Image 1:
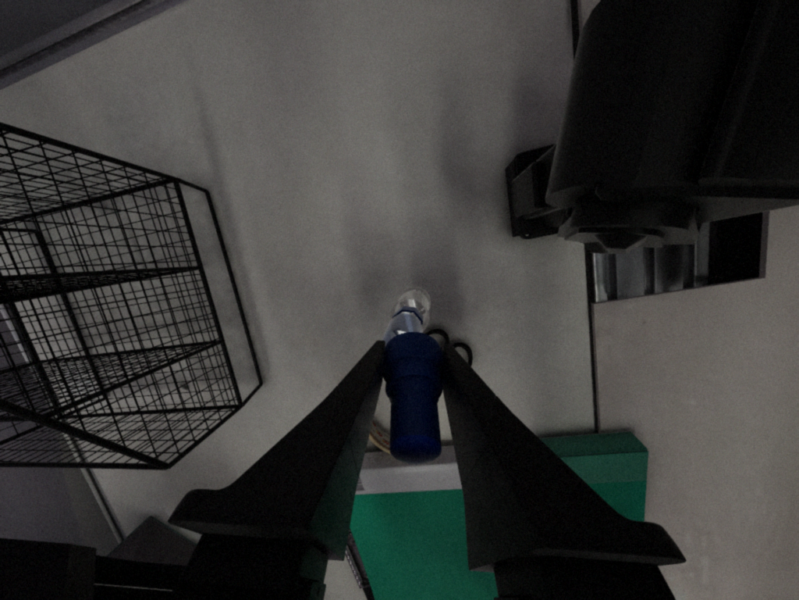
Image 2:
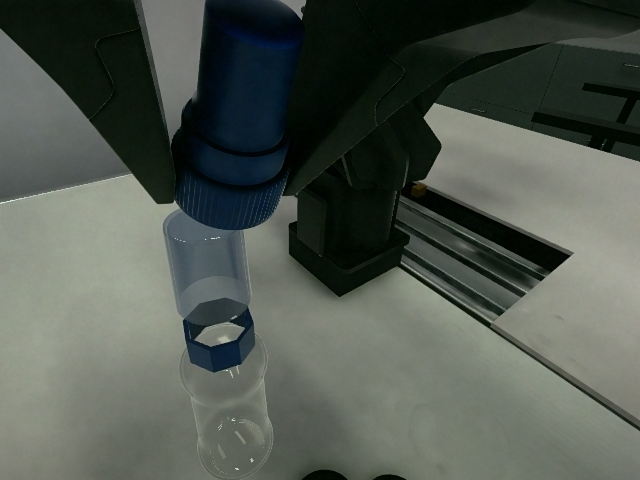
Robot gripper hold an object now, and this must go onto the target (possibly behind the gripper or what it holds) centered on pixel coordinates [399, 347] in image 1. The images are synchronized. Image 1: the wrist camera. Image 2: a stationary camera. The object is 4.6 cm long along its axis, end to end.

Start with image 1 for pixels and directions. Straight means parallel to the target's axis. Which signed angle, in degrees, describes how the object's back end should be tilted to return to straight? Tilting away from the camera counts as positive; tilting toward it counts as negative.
-21°
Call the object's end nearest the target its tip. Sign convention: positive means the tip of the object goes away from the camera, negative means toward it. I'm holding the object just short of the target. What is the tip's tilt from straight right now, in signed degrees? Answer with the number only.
-21
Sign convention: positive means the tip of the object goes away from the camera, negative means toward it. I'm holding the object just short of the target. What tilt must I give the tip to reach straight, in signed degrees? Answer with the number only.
21
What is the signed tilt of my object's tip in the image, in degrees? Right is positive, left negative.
-10°
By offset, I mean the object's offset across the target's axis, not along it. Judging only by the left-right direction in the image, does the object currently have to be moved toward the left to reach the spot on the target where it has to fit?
Yes
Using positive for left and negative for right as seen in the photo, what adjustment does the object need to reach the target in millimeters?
+7.2 mm
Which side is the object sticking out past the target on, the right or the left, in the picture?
right
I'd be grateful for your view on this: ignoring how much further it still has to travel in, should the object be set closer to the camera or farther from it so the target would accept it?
farther
